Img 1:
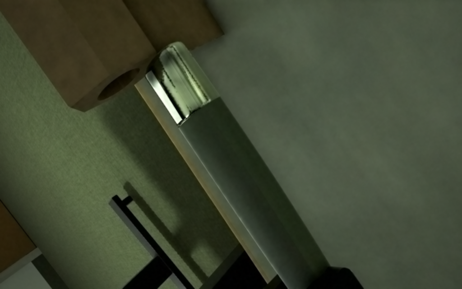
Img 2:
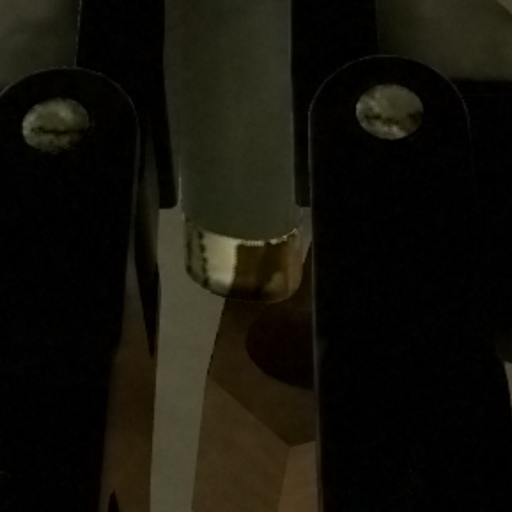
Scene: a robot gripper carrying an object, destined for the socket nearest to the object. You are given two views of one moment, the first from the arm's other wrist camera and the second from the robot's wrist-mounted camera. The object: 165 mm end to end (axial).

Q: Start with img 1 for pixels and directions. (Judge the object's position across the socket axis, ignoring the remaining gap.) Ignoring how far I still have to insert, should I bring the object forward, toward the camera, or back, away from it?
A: I should bring it back.
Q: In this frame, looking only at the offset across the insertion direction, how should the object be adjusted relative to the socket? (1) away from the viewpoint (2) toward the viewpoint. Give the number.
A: 1
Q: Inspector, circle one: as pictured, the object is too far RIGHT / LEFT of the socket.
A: Right
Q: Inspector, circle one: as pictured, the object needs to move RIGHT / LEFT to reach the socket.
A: Left
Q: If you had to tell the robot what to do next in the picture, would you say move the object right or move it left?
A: I'd say move it left.
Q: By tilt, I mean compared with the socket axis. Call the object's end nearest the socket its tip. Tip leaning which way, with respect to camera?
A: Away from the camera.
